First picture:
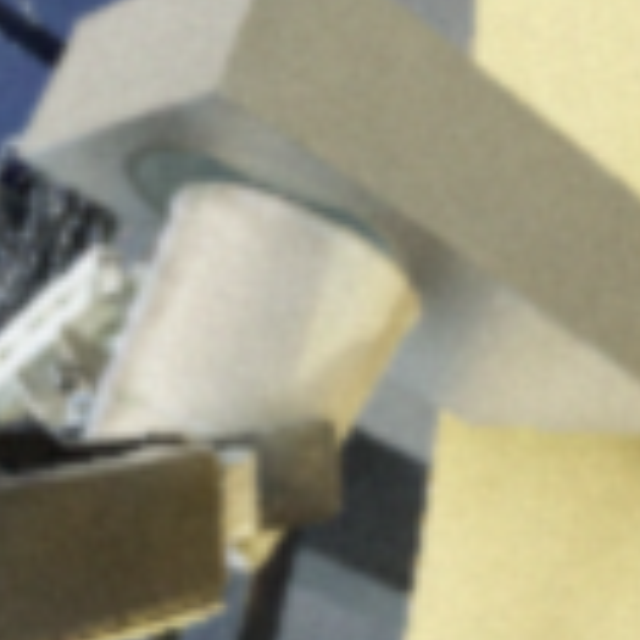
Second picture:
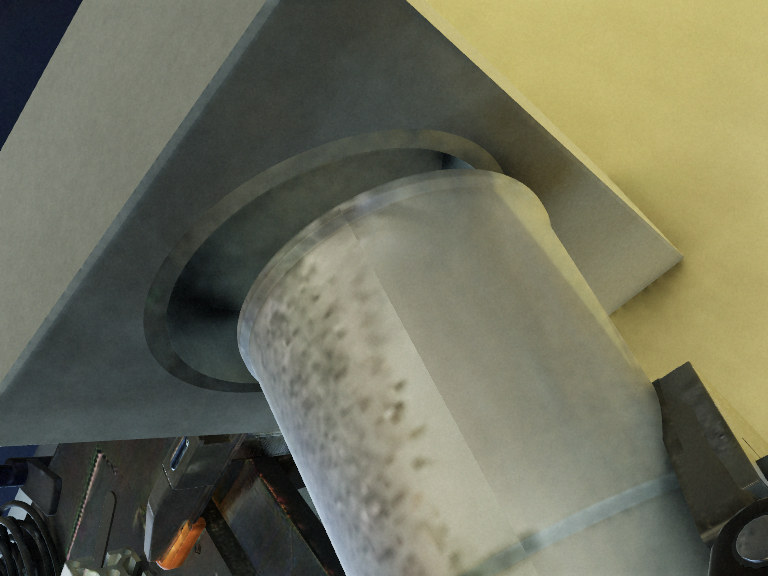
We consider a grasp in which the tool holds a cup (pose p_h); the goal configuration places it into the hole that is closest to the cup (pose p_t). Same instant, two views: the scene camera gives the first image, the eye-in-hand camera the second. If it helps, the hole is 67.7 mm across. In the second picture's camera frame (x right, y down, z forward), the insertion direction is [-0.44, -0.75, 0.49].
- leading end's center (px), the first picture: [295, 258]
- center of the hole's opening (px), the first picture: [265, 222]
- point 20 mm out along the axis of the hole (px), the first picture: [236, 296]
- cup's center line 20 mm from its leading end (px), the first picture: [260, 330]
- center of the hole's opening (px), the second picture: [345, 285]
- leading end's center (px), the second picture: [401, 298]
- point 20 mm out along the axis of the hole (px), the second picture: [390, 369]
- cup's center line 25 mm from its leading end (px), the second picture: [458, 404]
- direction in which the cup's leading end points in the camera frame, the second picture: [-0.38, -0.73, 0.56]
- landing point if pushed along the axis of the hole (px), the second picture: [388, 277]
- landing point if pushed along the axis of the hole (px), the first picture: [303, 237]

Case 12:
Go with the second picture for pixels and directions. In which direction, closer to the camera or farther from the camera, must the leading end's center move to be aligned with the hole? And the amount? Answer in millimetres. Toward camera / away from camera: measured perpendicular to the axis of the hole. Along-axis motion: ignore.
5.5 mm closer

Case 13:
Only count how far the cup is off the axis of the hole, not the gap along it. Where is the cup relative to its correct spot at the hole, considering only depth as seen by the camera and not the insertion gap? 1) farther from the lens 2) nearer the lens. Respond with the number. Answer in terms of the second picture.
1

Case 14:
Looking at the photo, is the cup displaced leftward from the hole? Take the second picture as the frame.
No

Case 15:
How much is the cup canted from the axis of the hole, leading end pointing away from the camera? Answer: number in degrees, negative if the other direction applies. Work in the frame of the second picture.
5

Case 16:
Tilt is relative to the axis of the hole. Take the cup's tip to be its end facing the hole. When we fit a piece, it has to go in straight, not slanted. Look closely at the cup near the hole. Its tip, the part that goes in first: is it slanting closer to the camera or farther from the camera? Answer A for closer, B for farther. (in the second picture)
B
